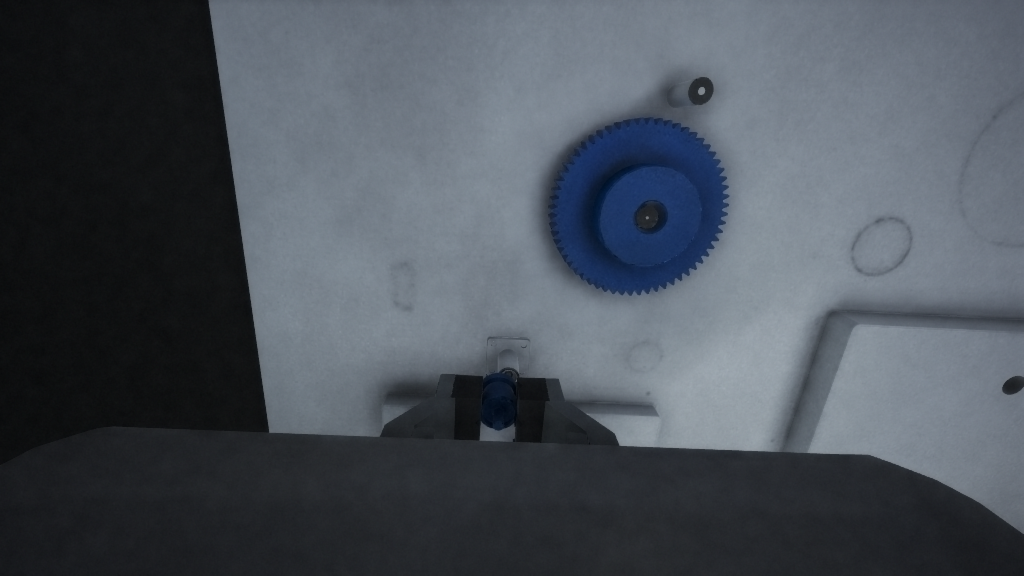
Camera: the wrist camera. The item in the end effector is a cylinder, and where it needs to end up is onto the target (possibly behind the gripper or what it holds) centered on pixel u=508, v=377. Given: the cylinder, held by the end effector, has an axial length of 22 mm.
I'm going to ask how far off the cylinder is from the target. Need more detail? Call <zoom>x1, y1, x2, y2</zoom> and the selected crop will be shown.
<zoom>450, 360, 550, 460</zoom>
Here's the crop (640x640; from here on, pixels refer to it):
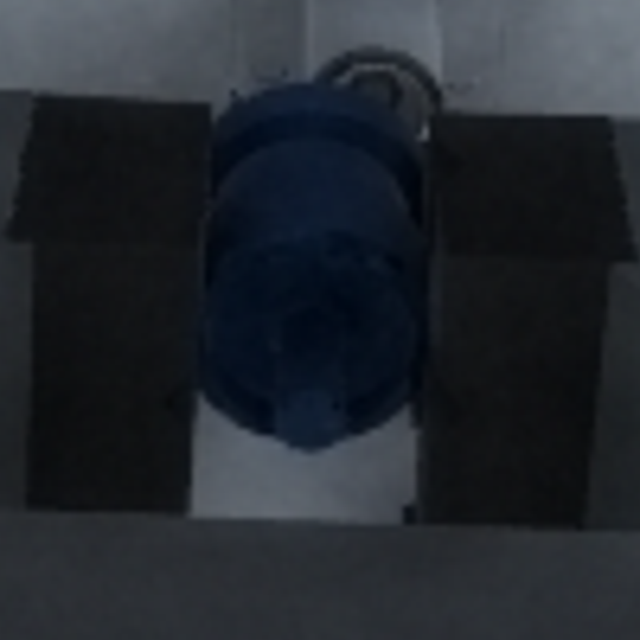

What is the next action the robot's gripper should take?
Move the cylinder 3.9 mm right and 1.8 mm toward the camera. Then push it straight on.
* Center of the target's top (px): x=374, y=114
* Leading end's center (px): x=308, y=187
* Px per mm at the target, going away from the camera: 14.8
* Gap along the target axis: 4.8 mm
